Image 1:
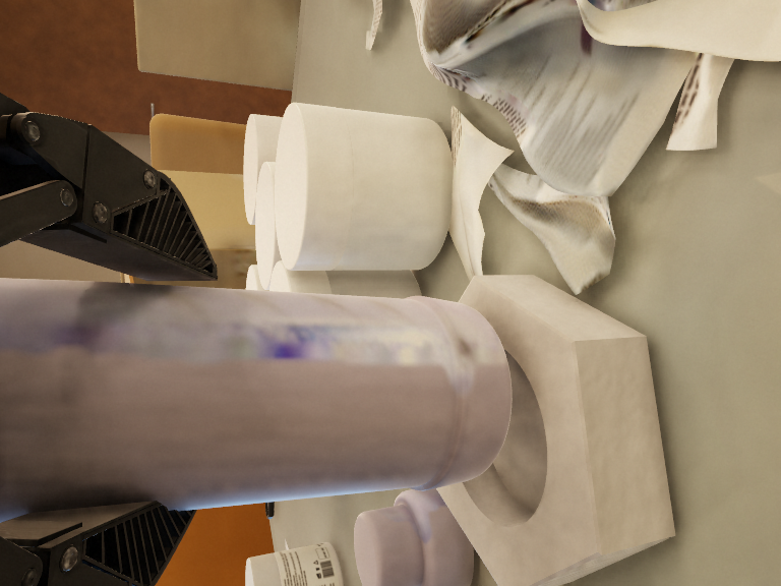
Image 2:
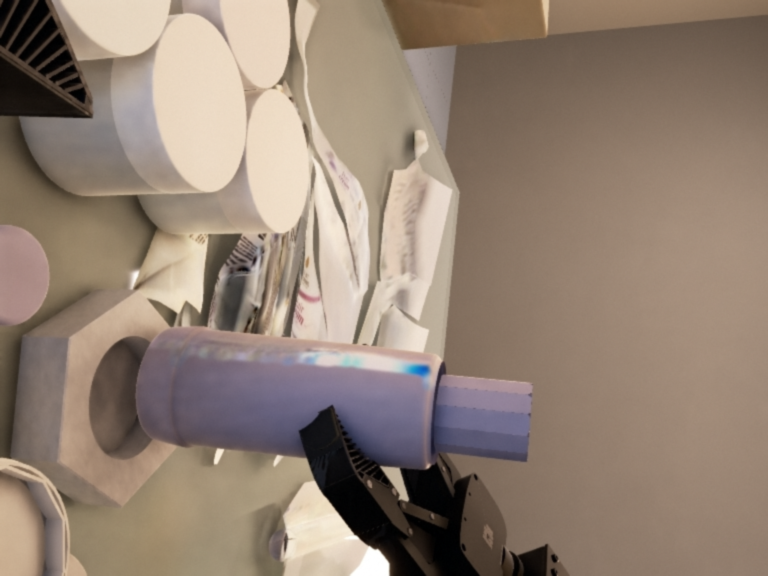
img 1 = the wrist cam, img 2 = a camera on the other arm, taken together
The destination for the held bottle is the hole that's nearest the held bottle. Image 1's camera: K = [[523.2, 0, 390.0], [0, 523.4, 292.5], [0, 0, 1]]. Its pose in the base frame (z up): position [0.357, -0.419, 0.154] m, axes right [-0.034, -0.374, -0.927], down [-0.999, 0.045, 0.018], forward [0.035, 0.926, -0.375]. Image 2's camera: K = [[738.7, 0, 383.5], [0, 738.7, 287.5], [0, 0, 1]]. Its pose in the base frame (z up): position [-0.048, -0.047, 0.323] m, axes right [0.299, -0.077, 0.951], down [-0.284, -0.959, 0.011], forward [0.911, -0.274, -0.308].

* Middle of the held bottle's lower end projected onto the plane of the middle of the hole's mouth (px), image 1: (484, 386)
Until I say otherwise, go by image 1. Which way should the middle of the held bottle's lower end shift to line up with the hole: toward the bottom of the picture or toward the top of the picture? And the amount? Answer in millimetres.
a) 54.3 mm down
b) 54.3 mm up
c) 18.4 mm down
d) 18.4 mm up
c
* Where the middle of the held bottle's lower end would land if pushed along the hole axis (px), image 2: (147, 381)
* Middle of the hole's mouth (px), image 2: (131, 397)
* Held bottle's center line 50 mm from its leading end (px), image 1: (352, 391)
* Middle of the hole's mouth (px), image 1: (489, 430)
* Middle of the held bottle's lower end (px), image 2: (162, 382)
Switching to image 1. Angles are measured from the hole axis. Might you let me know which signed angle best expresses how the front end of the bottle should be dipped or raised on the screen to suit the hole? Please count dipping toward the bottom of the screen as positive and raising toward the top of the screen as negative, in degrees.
-3°
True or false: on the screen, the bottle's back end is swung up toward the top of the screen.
True
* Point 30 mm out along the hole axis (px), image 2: (172, 400)
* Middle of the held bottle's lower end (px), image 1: (461, 389)
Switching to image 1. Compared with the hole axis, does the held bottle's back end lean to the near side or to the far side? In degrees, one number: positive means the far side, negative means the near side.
-6
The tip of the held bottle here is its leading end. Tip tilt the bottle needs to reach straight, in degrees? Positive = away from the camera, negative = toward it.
-6°
